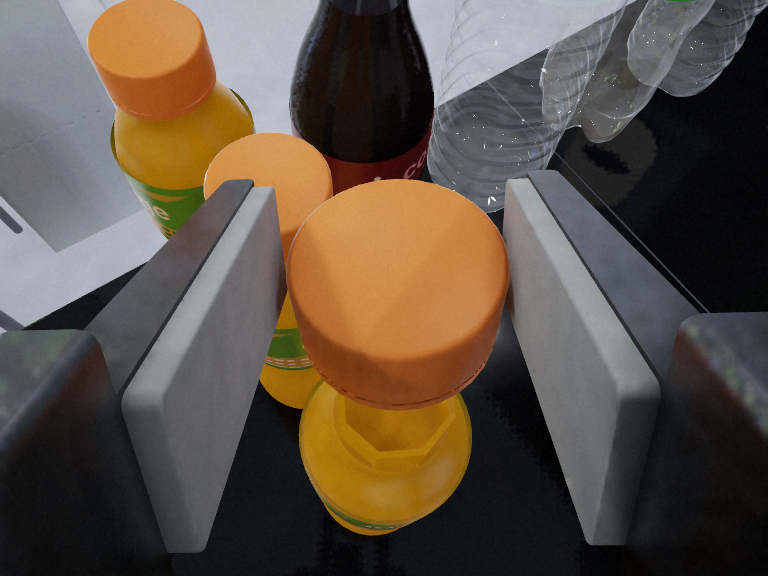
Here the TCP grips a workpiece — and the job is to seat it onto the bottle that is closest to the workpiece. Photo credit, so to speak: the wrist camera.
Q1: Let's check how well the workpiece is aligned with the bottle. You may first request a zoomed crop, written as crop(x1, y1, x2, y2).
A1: crop(260, 170, 600, 510)
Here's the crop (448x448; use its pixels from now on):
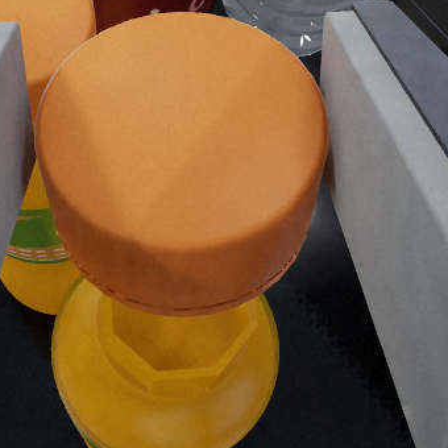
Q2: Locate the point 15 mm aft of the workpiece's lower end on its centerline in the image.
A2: (181, 129)
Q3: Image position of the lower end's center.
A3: (182, 196)
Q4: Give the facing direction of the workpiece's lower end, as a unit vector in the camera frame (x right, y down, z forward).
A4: [0.03, 0.53, 0.85]
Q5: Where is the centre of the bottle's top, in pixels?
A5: (178, 300)
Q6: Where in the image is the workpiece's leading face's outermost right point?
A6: (310, 220)
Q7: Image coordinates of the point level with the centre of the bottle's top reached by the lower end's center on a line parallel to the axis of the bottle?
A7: (166, 272)
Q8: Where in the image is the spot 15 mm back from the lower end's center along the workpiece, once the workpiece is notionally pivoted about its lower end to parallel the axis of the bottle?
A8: (192, 146)
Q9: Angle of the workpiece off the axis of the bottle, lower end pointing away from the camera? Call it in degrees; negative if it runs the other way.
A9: -7
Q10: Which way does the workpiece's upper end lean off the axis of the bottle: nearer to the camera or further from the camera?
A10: Further
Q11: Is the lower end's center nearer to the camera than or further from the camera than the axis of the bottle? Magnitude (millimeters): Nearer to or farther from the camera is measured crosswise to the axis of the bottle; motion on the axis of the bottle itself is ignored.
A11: Further, 4.1 mm
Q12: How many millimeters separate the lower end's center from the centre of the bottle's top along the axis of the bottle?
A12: Hard to tell when looking along the axis: roughly 31 to 45 mm. A side view would settle it.
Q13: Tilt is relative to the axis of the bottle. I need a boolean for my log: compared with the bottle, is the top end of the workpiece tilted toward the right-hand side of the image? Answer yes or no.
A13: no
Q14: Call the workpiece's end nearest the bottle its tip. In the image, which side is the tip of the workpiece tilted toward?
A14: Right
